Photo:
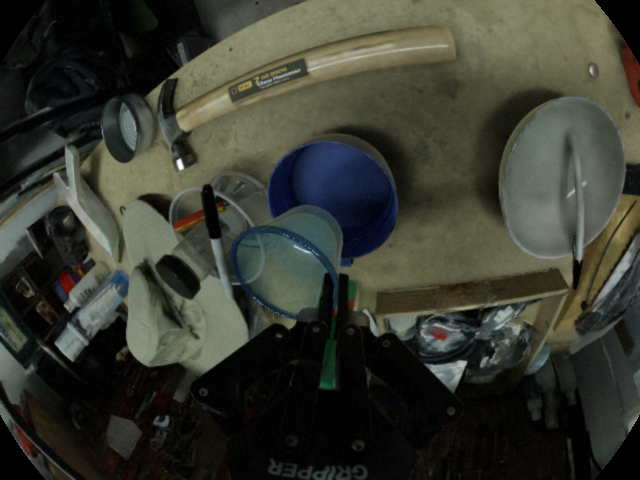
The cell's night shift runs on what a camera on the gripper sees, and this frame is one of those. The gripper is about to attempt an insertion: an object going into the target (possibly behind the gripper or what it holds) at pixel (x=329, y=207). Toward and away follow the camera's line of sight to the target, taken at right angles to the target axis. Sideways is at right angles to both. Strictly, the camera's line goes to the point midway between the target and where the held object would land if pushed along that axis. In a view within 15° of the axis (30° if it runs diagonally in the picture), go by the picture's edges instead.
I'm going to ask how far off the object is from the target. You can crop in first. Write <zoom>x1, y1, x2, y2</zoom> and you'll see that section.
<zoom>140, 100, 430, 390</zoom>
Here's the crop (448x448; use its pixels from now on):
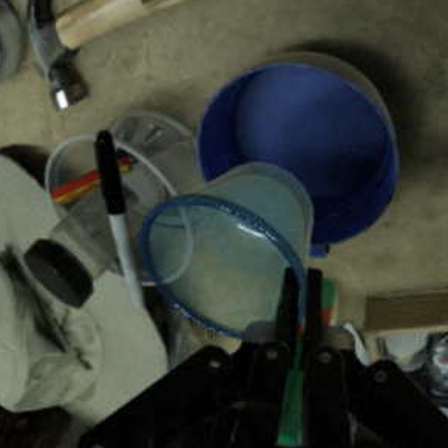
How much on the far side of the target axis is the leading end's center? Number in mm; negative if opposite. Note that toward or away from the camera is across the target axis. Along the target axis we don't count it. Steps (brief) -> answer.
Leading end at (267, 204), target at (292, 166)
Gap along the axis ≈ 3.8 mm
Pushed straight in, it lands at (269, 200)
Its miss has a component of 40.9 px to the far side
Scale that way ≈ 1.57 px/mm
Offset = 40.9 / 1.57 = 26.1 mm
Answer: +26.1
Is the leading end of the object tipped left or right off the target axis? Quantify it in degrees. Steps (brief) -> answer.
Leading end at (267, 204)
50 mm back along its center line: (227, 263)
If it were straight, that would be at (237, 266)
The difference has a component of 10.5 px left
At about 2.25 px/mm, that's 10.5 / 2.25 = 4.7 mm
Its tail end leans asin(4.7 / 50) = 5° that way, so its leading end points right
Answer: 5° right
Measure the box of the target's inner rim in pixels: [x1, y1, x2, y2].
[199, 66, 394, 245]
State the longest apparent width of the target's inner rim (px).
200
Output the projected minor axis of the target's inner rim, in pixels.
172
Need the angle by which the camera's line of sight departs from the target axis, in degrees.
31
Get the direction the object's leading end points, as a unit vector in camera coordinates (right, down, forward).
[0.34, -0.55, 0.77]
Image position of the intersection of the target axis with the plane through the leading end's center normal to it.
(290, 169)
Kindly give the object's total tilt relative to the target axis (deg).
5
